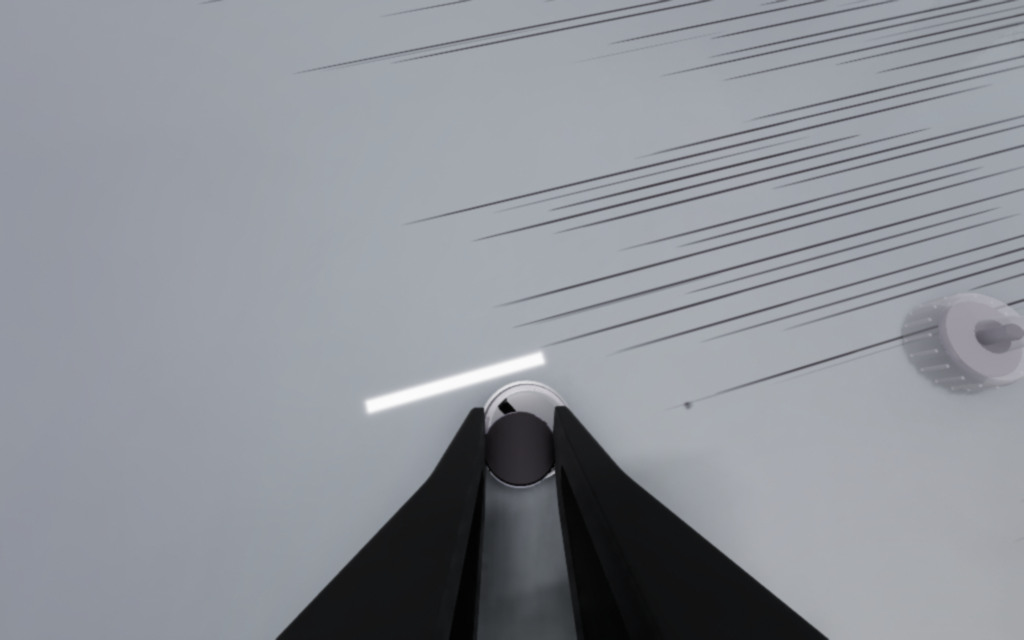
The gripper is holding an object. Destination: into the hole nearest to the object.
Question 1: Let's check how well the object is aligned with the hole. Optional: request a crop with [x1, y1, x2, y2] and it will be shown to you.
[430, 370, 650, 590]
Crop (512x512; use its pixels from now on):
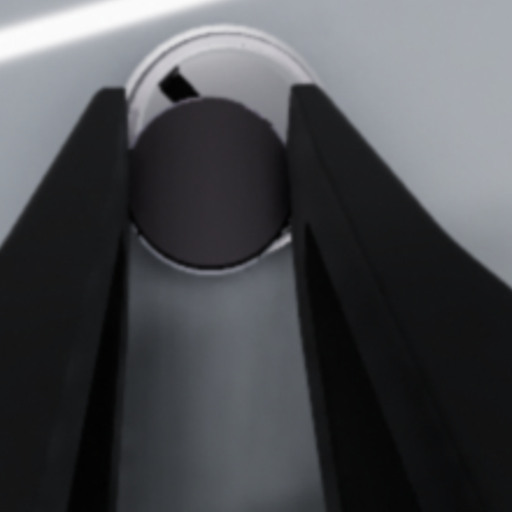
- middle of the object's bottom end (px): [208, 186]
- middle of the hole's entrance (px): [228, 138]
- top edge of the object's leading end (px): [207, 104]
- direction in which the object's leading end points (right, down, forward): [-0.01, 0.56, 0.83]
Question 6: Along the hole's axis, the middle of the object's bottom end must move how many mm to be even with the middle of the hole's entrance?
Unclear when looking along the axis: probably 0 to 13 mm. A side view would settle it.
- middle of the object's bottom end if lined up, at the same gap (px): [231, 137]
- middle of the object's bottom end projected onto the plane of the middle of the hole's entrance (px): [207, 185]
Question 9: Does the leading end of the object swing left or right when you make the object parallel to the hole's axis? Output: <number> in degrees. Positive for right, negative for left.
-1
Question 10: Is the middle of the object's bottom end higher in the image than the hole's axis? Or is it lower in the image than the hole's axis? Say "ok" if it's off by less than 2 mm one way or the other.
lower
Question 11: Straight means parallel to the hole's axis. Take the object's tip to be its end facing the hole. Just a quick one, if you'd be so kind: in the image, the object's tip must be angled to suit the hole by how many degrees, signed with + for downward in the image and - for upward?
-18°
